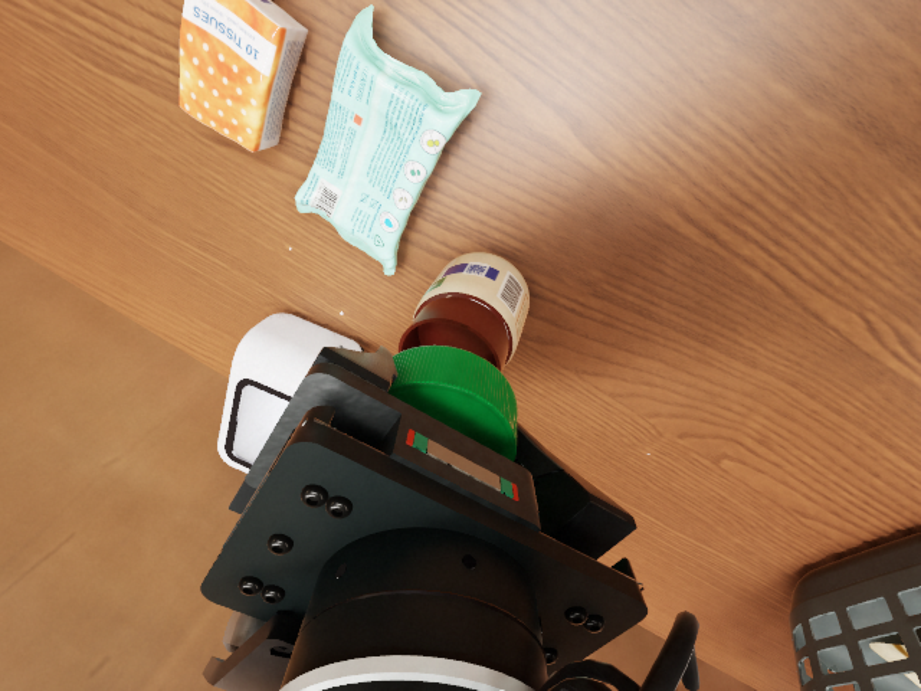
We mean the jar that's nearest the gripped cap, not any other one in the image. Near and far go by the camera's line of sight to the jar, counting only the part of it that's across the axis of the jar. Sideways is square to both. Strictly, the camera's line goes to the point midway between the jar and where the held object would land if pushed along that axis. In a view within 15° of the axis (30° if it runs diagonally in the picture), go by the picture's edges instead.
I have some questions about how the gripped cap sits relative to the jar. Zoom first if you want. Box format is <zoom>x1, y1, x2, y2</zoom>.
<zoom>280, 190, 600, 510</zoom>
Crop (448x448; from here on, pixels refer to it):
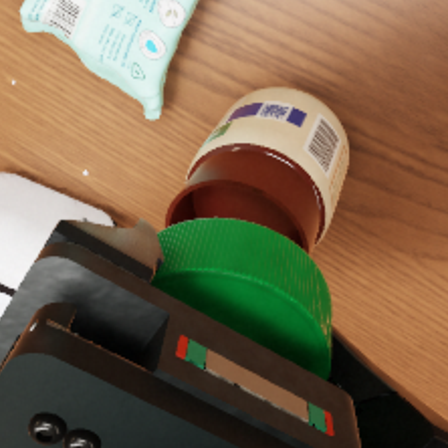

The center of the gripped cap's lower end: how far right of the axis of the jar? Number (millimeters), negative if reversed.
6

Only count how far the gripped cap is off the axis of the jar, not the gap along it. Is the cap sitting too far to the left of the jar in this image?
No

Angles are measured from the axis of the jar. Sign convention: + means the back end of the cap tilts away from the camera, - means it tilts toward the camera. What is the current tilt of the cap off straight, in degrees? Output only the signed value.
-7

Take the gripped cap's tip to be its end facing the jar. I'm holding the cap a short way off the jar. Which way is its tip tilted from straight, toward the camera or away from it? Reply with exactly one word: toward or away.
away

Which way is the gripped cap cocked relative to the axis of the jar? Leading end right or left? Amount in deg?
left, 9°

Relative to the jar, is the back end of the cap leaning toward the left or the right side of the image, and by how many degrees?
Toward the right side, 9 degrees

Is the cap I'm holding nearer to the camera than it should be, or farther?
It's nearer than it should be.

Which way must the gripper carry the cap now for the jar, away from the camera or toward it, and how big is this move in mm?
Away from the camera, 11 mm.

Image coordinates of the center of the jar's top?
(235, 244)

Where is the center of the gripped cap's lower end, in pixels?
(225, 305)

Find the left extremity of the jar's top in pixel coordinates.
(166, 211)

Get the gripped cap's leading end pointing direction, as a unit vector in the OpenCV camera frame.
[0.10, -0.54, 0.84]

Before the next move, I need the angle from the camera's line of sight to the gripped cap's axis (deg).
42°

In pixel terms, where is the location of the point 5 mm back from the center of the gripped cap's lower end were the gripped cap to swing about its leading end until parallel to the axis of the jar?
(220, 316)

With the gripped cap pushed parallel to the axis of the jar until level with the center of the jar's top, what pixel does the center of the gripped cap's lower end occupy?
(259, 232)

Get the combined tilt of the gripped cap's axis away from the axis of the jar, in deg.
11°
